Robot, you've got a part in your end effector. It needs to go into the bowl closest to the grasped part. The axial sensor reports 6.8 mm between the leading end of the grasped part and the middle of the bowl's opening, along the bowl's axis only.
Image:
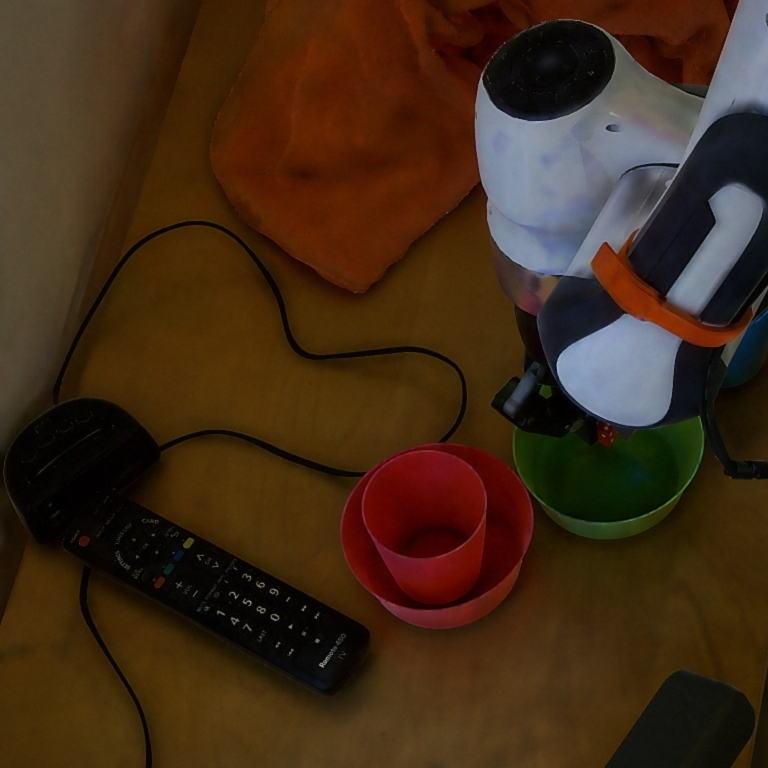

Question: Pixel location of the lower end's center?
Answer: [606, 433]

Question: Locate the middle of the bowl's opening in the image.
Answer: [607, 440]

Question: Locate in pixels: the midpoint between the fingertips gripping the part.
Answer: [593, 425]

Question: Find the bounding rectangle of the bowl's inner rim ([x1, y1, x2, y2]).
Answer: [514, 361, 702, 523]

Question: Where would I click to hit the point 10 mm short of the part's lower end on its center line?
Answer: [604, 425]

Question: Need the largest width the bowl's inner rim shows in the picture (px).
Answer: 188

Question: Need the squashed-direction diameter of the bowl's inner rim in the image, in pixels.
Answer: 160

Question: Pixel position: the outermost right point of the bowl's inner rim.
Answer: [702, 428]

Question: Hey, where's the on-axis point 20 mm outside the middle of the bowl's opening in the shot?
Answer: [605, 424]

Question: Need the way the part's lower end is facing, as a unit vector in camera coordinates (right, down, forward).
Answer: [0.14, 0.52, 0.84]

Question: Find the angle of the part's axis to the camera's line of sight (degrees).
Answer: 31

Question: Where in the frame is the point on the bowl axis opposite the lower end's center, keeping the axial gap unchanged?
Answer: [607, 435]

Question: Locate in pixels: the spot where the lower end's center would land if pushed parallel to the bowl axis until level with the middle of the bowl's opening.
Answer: [606, 439]

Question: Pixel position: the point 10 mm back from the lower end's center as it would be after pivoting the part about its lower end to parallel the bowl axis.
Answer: [604, 425]

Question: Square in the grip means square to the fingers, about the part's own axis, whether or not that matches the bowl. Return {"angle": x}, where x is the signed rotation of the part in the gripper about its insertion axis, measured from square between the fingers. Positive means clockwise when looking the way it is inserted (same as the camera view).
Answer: {"angle": -13}

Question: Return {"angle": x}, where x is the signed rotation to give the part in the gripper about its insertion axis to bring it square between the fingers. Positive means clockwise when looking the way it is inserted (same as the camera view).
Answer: {"angle": 13}

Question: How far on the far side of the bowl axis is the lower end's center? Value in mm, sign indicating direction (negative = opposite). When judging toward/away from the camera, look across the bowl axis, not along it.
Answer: 1.3

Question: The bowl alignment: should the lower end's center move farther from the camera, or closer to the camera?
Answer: closer

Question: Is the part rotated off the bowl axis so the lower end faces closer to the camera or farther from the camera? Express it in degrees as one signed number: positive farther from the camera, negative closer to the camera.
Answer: 0

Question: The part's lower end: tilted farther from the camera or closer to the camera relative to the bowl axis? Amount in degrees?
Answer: 0°
